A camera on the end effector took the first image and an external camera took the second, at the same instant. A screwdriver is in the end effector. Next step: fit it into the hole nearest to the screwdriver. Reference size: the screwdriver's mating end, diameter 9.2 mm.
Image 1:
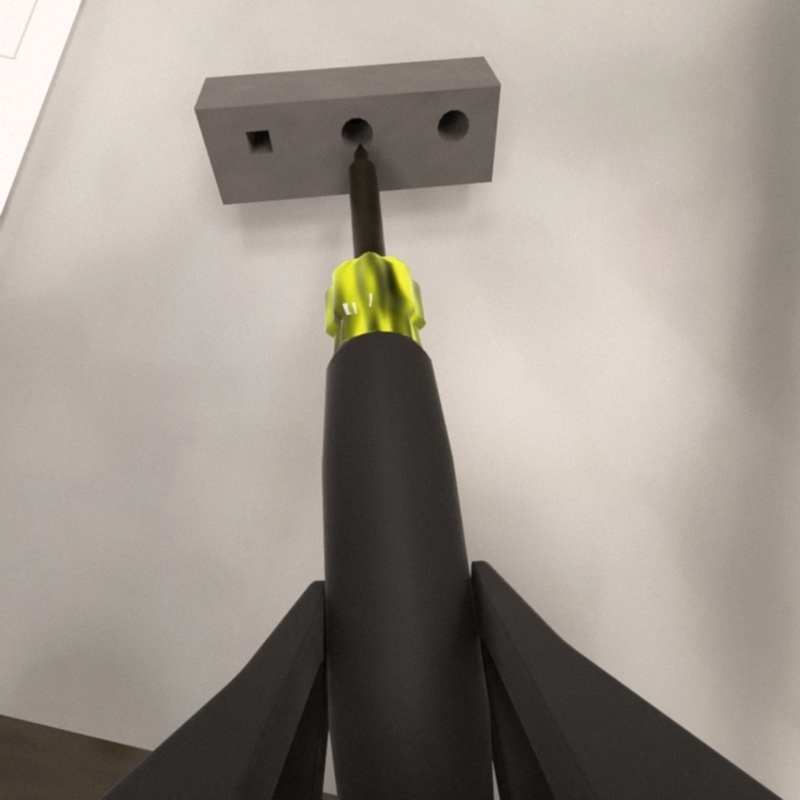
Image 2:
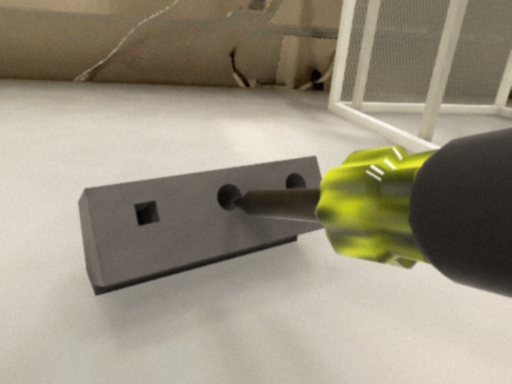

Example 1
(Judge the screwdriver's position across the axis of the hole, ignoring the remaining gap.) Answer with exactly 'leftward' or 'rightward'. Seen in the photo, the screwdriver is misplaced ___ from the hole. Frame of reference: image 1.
rightward

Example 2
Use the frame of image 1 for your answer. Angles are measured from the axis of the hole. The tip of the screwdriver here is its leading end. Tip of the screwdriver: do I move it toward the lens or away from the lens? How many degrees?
Away from the lens, 10°

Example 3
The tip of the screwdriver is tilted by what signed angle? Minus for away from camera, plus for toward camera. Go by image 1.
+10°

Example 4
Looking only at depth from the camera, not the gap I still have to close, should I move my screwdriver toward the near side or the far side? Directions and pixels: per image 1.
Toward the near side.

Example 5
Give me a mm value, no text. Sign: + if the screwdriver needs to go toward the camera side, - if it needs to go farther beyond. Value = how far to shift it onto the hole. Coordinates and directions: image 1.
2

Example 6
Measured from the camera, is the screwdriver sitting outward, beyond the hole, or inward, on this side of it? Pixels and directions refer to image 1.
Outward
